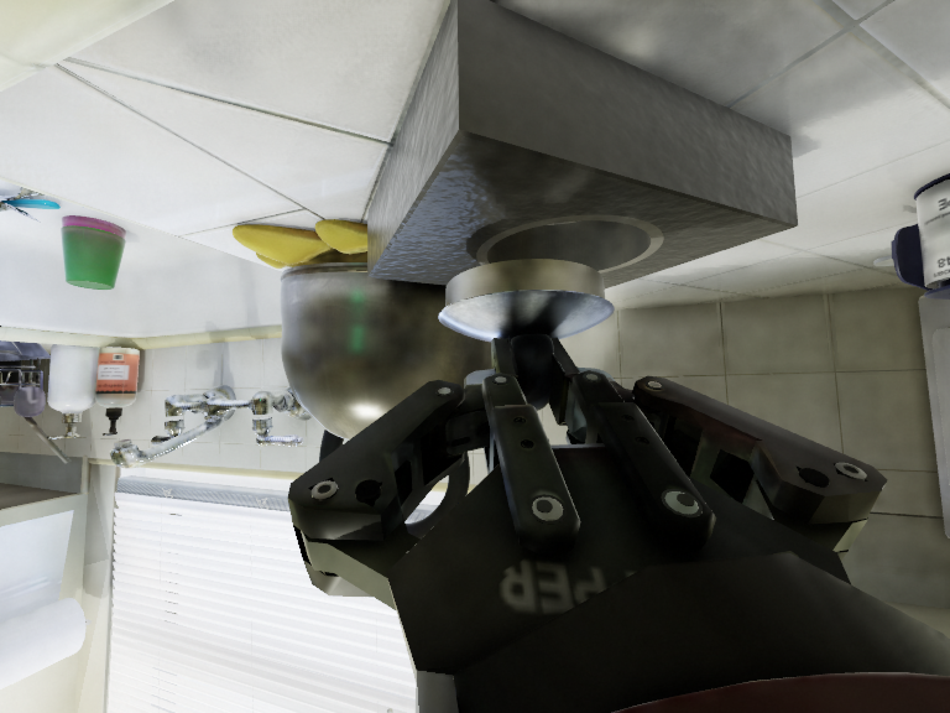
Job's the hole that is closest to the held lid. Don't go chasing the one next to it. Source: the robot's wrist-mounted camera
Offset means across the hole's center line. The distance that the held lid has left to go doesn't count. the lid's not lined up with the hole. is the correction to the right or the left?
to the right
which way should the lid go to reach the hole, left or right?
right
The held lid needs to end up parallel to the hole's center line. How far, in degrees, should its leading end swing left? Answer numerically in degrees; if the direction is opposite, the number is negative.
-1
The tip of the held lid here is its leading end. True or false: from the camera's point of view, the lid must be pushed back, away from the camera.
True
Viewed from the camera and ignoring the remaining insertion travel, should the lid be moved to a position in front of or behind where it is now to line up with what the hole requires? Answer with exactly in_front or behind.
behind
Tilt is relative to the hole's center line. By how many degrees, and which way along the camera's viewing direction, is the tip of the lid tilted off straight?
5° away from the camera
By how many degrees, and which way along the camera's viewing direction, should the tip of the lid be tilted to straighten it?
5° toward the camera
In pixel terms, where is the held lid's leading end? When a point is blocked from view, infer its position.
(522, 290)
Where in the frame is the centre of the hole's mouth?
(565, 254)
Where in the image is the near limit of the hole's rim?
(569, 221)
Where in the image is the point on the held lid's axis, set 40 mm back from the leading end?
(525, 380)
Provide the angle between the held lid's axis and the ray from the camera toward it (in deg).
71 deg
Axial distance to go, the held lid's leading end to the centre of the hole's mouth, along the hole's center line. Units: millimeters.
20.9 mm
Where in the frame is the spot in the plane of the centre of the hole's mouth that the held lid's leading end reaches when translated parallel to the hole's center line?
(521, 244)
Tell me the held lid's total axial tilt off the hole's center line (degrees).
5 deg
